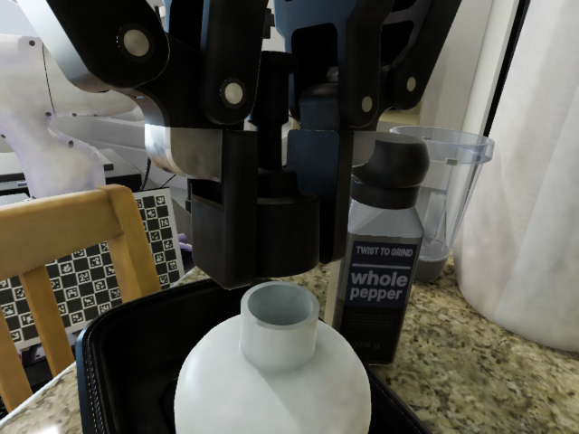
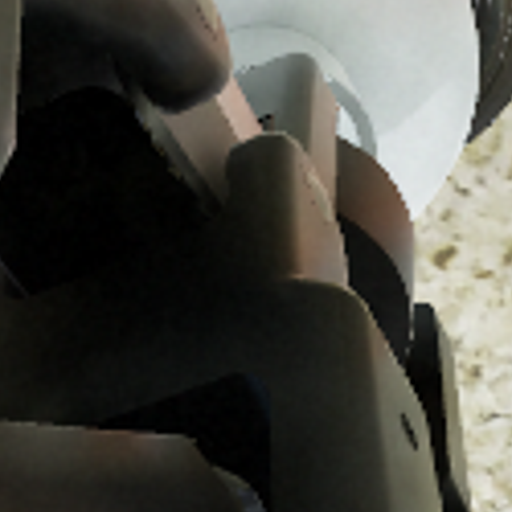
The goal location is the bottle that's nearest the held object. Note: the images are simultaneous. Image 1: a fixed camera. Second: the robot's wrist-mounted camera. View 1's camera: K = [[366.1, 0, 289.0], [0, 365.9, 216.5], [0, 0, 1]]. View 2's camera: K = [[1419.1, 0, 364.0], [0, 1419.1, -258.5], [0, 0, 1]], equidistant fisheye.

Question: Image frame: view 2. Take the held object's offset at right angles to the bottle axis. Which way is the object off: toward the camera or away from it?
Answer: Away from the camera, 3 mm.

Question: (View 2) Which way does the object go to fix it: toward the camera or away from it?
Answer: Toward the camera, 3 mm.

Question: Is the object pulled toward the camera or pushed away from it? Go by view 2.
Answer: pushed

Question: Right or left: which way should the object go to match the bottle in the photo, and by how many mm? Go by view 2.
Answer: Right, 1 mm

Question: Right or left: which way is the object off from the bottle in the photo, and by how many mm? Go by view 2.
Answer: Left, 1 mm

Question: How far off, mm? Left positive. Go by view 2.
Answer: 1 mm

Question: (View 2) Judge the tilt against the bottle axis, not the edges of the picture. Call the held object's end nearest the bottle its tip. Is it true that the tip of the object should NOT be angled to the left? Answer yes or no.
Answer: no

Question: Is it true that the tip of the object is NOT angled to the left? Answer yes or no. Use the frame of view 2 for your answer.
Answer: yes
